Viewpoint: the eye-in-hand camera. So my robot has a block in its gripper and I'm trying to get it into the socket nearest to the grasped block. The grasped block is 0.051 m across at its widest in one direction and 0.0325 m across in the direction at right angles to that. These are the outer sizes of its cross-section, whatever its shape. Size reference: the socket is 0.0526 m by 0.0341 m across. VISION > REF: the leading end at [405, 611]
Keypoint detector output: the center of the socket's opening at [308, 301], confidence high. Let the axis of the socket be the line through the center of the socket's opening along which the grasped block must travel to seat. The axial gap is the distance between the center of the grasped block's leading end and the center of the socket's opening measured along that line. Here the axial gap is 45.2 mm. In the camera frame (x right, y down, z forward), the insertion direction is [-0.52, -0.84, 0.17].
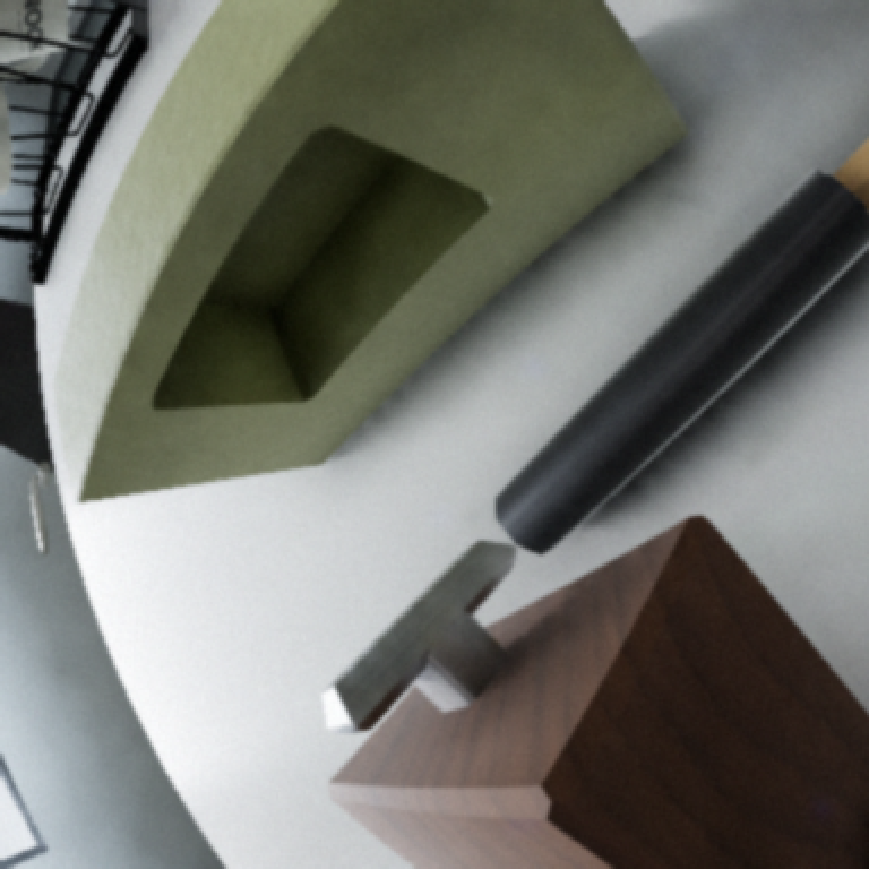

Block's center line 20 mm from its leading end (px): [536, 739]
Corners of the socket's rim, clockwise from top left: [320, 120], [498, 201], [310, 401], [147, 410]
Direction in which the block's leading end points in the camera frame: [-0.66, -0.75, -0.05]
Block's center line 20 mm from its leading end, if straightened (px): [506, 772]
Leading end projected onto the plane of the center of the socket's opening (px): [256, 279]
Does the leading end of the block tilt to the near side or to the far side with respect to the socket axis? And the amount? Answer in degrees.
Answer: 7.9 deg to the near side
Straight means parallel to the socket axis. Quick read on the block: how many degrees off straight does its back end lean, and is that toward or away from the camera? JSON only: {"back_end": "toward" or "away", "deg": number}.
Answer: {"back_end": "away", "deg": 7.9}
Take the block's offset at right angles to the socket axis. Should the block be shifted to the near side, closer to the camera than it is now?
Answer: No
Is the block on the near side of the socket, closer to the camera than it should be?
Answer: Yes
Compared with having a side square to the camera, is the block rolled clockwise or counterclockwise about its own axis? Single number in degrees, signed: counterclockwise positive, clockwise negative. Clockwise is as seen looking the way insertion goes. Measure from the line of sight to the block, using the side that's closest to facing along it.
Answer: -27.7
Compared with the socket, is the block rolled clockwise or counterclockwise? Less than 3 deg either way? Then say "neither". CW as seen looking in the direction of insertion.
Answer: Counterclockwise
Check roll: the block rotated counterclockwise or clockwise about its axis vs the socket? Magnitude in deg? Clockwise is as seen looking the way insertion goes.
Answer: 14.0 deg counterclockwise
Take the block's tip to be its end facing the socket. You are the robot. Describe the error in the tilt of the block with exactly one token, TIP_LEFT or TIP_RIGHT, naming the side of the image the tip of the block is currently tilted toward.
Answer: TIP_LEFT
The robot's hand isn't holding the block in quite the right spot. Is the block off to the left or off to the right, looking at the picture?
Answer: It's off to the left.
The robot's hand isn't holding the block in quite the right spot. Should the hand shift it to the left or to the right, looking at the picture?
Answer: It should shift it to the right.
